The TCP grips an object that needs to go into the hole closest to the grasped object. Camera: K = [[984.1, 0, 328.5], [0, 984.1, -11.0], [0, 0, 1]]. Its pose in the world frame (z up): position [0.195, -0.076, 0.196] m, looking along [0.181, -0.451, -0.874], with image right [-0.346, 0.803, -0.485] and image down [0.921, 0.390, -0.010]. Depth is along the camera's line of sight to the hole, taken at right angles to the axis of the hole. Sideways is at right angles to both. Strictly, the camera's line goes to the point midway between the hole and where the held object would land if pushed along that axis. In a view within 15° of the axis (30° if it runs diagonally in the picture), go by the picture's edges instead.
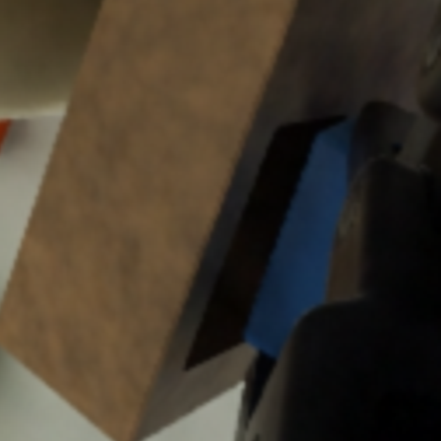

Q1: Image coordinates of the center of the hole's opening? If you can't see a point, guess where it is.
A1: (269, 238)
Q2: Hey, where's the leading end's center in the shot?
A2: (303, 220)
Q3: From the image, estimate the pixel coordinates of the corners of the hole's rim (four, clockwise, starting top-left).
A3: (274, 126), (351, 111), (264, 331), (180, 376)
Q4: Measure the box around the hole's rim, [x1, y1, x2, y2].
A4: [180, 111, 351, 376]
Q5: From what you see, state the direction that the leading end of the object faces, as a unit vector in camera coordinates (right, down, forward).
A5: [-0.83, -0.41, 0.38]
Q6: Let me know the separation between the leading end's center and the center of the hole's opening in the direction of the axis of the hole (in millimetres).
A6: 2
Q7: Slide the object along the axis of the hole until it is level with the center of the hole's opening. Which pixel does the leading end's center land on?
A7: (290, 212)
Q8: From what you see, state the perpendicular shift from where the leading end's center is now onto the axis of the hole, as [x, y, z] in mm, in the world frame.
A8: [3.3, 0.0, 3.5]
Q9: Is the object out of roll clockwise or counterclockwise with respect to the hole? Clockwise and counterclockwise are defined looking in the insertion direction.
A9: Counterclockwise
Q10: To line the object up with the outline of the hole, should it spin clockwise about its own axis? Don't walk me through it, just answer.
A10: Yes
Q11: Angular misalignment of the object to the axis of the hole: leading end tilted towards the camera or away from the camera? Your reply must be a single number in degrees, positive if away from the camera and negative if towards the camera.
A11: -4.3
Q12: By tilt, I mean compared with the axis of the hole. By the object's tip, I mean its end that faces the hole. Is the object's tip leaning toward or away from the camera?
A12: It's leaning toward the camera.
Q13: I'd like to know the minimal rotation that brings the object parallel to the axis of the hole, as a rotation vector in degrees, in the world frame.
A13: [4, 0, 1]
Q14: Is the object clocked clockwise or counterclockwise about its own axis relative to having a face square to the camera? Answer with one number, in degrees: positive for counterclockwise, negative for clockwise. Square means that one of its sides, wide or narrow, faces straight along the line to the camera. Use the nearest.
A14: 29.0
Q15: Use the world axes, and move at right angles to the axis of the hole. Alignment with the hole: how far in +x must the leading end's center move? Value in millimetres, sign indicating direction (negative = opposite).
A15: 3
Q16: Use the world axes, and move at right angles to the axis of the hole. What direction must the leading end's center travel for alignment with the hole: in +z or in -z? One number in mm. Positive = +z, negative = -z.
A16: 4
